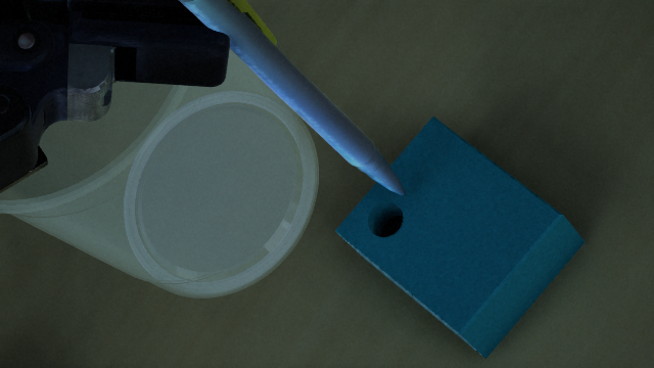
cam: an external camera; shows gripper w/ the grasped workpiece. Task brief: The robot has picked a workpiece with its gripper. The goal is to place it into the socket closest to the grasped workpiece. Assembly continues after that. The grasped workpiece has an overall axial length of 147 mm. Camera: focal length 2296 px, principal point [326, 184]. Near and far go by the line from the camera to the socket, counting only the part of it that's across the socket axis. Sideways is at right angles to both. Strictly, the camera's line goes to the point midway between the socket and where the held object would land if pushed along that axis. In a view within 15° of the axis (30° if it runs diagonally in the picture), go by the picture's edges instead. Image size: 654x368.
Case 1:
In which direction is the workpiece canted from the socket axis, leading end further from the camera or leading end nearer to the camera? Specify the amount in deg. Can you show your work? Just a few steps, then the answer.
Leading end at [404, 194]
50 mm back along its center line: [333, 124]
If it were straight, that would be at [336, 123]
The difference has a component of 2.5 px further from the camera
At about 3.26 px/mm, that's 2.5 / 3.26 = 0.8 mm
Its tail end leans asin(0.8 / 50) = 1° that way, so its leading end points nearer to the camera
So: 1° nearer

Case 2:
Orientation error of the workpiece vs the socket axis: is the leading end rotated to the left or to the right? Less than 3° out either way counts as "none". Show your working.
Leading end at [404, 194]
50 mm back along its center line: [333, 124]
If it were straight, that would be at [336, 123]
The difference has a component of 2.6 px to the left
At about 3.87 px/mm, that's 2.6 / 3.87 = 0.7 mm
Its tail end leans asin(0.7 / 50) = 1° that way, so its leading end points to the right
So: none

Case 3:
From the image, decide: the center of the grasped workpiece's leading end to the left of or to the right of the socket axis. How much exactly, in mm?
8.6 mm right

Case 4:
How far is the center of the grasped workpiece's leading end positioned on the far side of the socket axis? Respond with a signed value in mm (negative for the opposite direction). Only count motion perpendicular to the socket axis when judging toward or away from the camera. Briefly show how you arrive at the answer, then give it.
Leading end at [404, 194], socket at [385, 219]
Gap along the axis ≈ 1.3 mm
Pushed straight in, it lands at [406, 196]
Its miss has a component of 2.1 px further from the camera
Scale that way ≈ 3.12 px/mm
Offset = 2.1 / 3.12 = 0.7 mm
So: +0.7

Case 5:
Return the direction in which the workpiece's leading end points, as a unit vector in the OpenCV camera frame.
[0.40, 0.37, 0.84]
